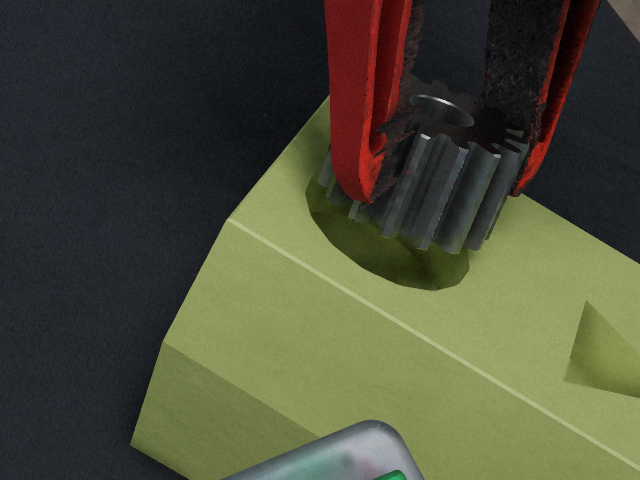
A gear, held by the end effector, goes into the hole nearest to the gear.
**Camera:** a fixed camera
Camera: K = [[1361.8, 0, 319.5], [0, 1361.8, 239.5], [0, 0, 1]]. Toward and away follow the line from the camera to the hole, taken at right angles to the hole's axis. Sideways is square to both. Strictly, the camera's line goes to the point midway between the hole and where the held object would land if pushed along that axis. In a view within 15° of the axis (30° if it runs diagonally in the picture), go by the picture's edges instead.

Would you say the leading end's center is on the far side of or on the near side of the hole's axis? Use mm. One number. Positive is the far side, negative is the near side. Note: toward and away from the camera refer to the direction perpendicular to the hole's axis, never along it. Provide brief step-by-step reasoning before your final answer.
Leading end at [402, 206], hole at [388, 225]
Gap along the axis ≈ 6.6 mm
Pushed straight in, it lands at [390, 227]
Its miss has a component of 0.7 px to the near side
Scale that way ≈ 2.17 px/mm
Offset = 0.7 / 2.17 = 0.3 mm
Final answer: -0.3
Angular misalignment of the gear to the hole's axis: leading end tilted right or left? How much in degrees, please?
Right, 9°
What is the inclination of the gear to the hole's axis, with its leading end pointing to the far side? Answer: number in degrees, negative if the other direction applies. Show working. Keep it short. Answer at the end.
If it were straight, the gear would be seen about 60° from end-on
It's seen about 68° from end-on
Its tail end leans 68 - 60 = 8° to the far side, so its leading end points to the near side
Final answer: -8
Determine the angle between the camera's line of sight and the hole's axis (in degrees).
59°
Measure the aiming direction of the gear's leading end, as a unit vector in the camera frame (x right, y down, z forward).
[-0.32, 0.85, 0.41]
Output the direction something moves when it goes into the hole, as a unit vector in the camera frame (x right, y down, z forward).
[-0.42, 0.73, 0.54]
